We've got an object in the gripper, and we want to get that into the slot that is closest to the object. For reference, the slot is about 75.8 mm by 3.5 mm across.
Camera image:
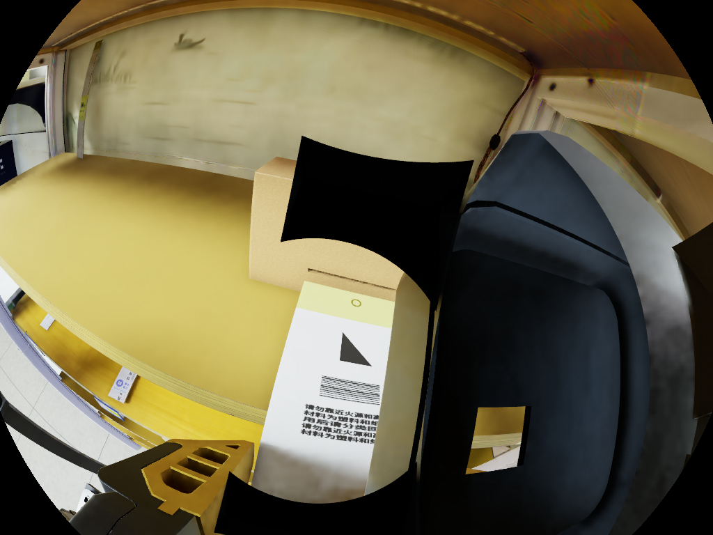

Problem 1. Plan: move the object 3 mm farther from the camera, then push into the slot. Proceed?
Yes. It's already straight, so go ahead.
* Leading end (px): [356, 293]
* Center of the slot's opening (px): [357, 282]
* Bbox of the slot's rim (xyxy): [307, 267, 406, 295]
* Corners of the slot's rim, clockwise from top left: [308, 267], [406, 291], [404, 295], [307, 271]
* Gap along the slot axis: 16 mm
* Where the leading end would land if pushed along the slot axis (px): [357, 279]
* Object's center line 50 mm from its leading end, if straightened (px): [351, 352]
